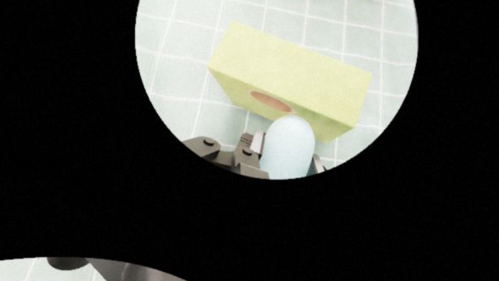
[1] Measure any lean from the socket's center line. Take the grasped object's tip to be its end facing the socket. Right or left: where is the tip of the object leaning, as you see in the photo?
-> left
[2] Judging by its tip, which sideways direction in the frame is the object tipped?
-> Left
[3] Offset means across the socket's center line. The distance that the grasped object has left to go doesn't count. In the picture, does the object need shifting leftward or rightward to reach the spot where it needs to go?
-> It needs shifting leftward.
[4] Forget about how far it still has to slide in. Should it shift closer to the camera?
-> No
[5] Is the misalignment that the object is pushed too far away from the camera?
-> No
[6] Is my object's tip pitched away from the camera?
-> Yes.
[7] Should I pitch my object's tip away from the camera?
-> No.
